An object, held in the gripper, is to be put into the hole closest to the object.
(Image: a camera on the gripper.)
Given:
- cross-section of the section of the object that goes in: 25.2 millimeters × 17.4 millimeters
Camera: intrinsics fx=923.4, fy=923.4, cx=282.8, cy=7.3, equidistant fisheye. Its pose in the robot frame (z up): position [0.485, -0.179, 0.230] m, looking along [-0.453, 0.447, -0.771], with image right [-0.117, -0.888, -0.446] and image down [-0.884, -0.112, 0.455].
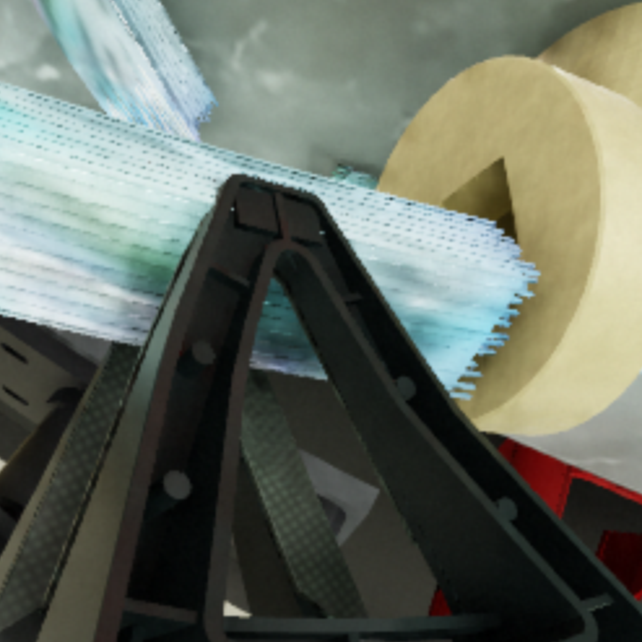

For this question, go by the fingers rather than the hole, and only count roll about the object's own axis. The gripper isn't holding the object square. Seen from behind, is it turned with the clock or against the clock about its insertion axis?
It's turned against the clock.
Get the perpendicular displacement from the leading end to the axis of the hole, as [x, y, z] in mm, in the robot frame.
[2.3, 10.1, -14.5]
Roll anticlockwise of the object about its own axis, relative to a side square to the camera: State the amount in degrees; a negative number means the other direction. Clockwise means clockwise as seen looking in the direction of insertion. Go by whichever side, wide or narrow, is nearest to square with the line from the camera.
-31.4
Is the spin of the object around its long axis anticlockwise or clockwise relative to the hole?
anticlockwise
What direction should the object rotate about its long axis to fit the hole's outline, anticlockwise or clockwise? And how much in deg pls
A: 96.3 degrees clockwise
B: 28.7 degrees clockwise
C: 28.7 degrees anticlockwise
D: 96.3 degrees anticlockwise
B
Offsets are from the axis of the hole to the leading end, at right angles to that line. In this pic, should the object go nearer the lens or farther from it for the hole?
Farther
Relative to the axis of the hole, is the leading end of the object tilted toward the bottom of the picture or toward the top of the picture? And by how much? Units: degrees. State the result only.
0.7 degrees up
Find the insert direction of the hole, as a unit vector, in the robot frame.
[-0.56, -0.64, -0.53]
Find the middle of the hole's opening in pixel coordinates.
(461, 237)
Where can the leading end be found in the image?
(486, 312)
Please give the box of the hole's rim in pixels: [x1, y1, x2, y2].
[411, 153, 521, 315]
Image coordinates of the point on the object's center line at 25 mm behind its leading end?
(361, 288)
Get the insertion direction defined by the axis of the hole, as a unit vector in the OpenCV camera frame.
[0.87, 0.33, 0.38]
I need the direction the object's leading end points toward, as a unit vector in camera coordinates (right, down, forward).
[0.87, 0.32, 0.38]
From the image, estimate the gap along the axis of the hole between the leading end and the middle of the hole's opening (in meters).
0.001
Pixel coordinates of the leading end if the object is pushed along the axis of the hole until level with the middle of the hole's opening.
(492, 313)
